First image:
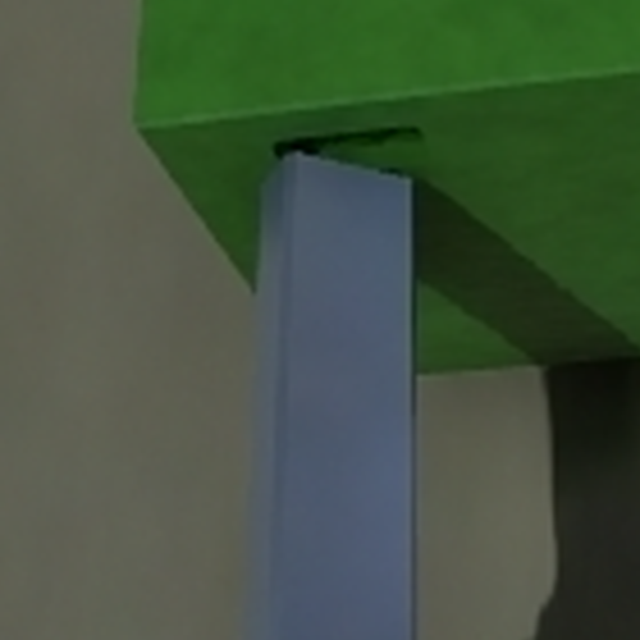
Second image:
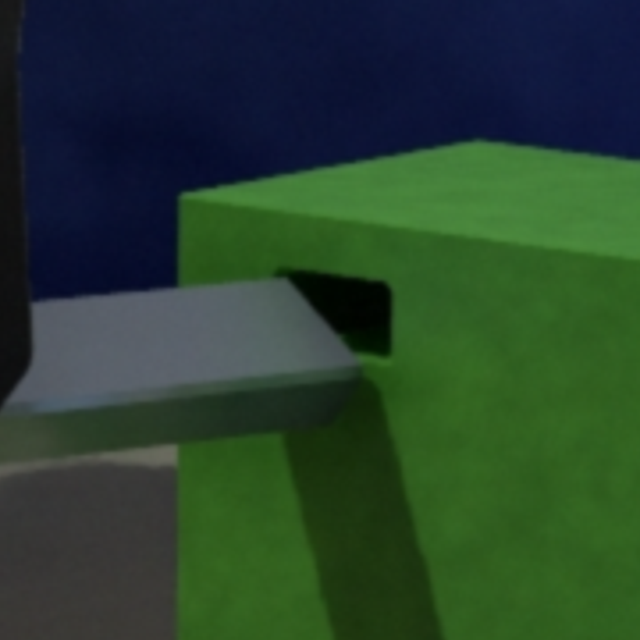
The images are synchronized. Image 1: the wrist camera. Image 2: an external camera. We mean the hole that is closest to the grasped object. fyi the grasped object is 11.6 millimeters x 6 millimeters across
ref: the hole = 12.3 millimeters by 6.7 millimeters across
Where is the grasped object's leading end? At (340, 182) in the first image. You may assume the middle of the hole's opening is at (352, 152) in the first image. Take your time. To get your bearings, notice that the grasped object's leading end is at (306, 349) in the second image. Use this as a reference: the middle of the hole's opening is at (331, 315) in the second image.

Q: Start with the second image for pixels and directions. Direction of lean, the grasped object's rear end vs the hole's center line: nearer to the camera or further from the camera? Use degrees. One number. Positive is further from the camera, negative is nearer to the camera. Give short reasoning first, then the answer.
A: Leading end at (306, 349)
30 mm back along its center line: (58, 375)
If it were straight, that would be at (59, 399)
The difference has a component of 3.6 px nearer to the camera
At about 9.67 px/mm, that's 3.6 / 9.67 = 0.4 mm
Its rear end leans asin(0.4 / 30) = 1° that way, so its leading end points further from the camera
Final answer: -1

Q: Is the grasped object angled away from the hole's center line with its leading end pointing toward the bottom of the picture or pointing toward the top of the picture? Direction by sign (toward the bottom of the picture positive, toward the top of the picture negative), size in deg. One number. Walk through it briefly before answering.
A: Leading end at (306, 349)
30 mm back along its center line: (58, 375)
If it were straight, that would be at (59, 399)
The difference has a component of 23.5 px toward the top of the picture
At about 12.98 px/mm, that's 23.5 / 12.98 = 1.8 mm
Its rear end leans asin(1.8 / 30) = 3° that way, so its leading end points toward the bottom of the picture
Final answer: +3

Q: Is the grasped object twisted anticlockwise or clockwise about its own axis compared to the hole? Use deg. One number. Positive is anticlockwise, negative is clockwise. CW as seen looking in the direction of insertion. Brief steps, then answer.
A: Across its leading end, its midline runs from (262, 299) to (349, 398)
Matched to the hole, that would run from (250, 340) to (362, 357)
So it's rolled about 36° clockwise
Final answer: -36

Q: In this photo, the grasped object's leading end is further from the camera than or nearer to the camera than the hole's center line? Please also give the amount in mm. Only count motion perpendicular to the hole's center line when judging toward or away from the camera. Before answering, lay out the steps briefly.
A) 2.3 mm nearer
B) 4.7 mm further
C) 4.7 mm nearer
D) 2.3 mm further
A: The second image: leading end at (306, 349), hole at (331, 315)
The first image: leading end at (340, 182), hole at (352, 152)
Let g be the gap along the axis, d the offset away from the second image's camera, and s the offset downward in the second image
s ≈ 2.2 mm
In the second image it looks 2.5 mm out along the axis: 0.64 g + 0.77 d = 2.5
In the first image it looks -1.0 mm across the axis (right is positive): -0.88 d + 0.47 s = -1.0
Solving: g = 1.1 mm, d = 2.3 mm
Final answer: D
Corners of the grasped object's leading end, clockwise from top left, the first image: (288, 150), (418, 180), (388, 213), (262, 184)
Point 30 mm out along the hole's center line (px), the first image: (353, 508)
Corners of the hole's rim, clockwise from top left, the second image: (272, 265), (392, 282), (391, 366), (271, 348)
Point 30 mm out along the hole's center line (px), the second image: (85, 364)
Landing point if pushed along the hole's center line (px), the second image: (315, 347)
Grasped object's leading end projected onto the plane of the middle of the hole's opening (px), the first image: (340, 170)

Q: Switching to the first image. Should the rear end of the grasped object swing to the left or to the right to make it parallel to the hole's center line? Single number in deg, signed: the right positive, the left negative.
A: +1
